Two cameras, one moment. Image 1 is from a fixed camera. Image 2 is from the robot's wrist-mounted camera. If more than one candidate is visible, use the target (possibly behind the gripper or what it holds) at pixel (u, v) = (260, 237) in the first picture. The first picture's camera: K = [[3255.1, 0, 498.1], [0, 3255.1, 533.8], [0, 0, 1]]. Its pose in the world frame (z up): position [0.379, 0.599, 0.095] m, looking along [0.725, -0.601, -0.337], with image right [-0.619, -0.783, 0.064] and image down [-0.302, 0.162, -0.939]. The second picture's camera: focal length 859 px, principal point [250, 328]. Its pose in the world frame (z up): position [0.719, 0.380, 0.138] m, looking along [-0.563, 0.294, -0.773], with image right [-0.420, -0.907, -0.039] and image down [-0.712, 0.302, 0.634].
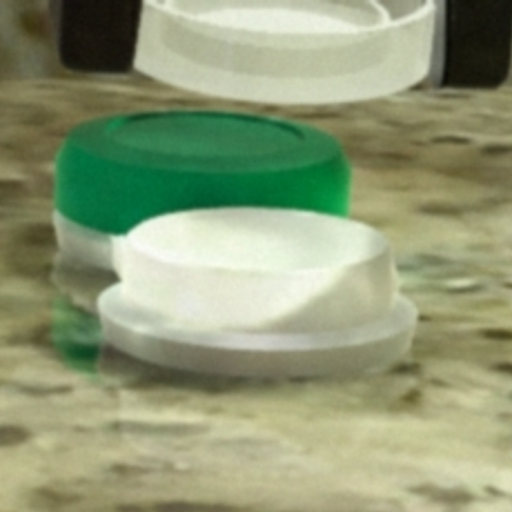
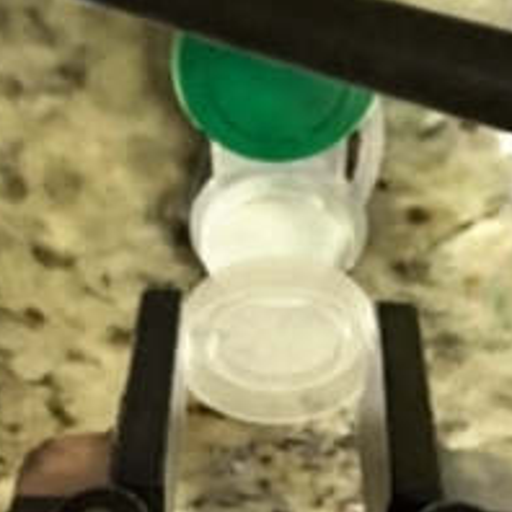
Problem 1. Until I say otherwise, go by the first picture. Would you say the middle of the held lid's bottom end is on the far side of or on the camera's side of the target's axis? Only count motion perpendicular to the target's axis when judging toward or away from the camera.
camera's side
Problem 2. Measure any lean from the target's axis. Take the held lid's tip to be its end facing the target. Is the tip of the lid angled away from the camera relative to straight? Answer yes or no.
yes
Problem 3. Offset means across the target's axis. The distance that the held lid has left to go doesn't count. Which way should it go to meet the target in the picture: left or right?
Left
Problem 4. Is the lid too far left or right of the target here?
right
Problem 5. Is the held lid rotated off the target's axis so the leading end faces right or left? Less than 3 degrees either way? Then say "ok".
ok
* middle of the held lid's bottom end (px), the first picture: [274, 51]
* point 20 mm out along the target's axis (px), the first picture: [268, 40]
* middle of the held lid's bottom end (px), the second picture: [277, 327]
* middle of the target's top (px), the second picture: [277, 251]
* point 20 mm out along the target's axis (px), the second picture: [275, 322]
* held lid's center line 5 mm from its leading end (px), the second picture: [277, 350]
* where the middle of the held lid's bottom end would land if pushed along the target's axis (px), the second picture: [279, 259]
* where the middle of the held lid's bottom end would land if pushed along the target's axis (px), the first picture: [267, 242]
